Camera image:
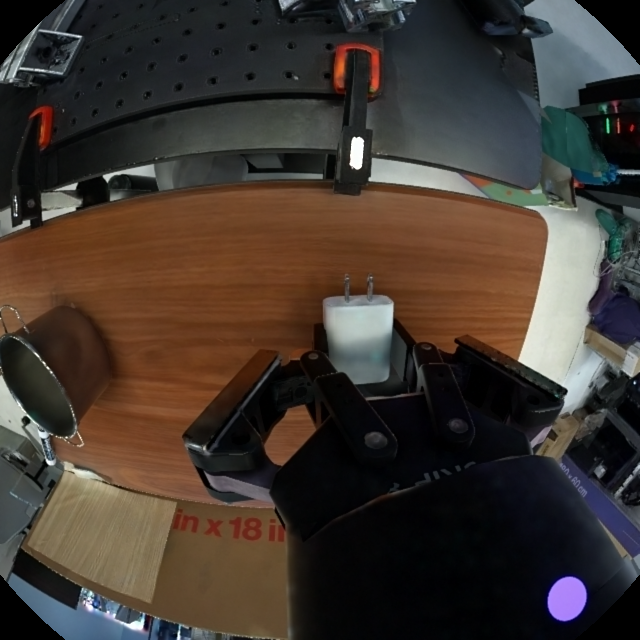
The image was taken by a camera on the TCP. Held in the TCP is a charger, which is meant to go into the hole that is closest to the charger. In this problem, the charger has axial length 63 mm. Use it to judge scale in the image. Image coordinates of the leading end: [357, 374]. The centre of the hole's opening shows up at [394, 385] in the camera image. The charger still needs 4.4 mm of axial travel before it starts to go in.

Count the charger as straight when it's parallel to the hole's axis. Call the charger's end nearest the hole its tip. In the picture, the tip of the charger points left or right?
right

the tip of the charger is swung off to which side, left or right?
right

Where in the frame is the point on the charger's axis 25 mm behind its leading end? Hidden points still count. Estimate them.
[357, 337]

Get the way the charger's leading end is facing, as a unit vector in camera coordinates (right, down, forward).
[0.04, 0.94, 0.33]

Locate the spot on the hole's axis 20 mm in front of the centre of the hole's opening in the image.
[401, 358]

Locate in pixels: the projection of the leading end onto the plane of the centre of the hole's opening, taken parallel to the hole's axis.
[356, 380]

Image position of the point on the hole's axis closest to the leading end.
[396, 379]

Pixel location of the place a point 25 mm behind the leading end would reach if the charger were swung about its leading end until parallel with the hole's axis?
[363, 338]

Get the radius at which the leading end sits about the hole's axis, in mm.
25
